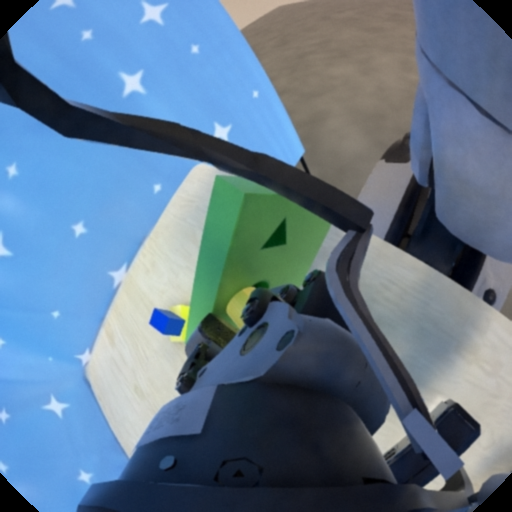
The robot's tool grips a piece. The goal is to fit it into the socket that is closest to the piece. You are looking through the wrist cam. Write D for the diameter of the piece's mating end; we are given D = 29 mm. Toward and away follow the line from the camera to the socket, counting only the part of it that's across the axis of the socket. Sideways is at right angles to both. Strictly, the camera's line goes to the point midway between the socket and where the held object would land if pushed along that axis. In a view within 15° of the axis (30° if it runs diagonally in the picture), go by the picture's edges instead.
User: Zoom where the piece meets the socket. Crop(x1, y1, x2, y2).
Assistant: crop(200, 240, 300, 340)
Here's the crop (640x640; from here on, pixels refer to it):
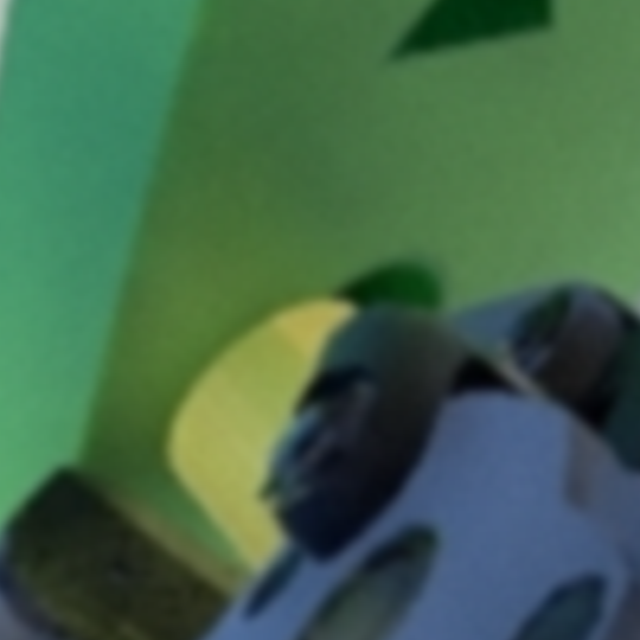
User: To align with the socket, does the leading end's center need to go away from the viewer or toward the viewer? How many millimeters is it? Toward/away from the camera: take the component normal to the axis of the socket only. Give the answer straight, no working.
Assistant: away, 8.4 mm
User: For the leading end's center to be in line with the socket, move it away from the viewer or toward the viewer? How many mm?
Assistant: away, 8.4 mm
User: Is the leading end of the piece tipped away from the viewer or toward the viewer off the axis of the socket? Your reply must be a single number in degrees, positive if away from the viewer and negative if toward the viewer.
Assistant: 1
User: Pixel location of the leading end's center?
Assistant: (270, 396)
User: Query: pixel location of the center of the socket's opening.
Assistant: (348, 359)
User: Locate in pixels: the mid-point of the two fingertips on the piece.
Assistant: (373, 493)
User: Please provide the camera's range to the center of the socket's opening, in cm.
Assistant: 18.0 cm
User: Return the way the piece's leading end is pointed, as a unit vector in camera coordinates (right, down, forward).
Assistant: [-0.62, -0.55, 0.56]
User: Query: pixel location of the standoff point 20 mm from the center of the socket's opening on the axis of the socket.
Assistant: (456, 470)
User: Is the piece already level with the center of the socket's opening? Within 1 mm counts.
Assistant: yes
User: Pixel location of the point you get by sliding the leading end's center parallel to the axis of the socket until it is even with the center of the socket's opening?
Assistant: (267, 391)
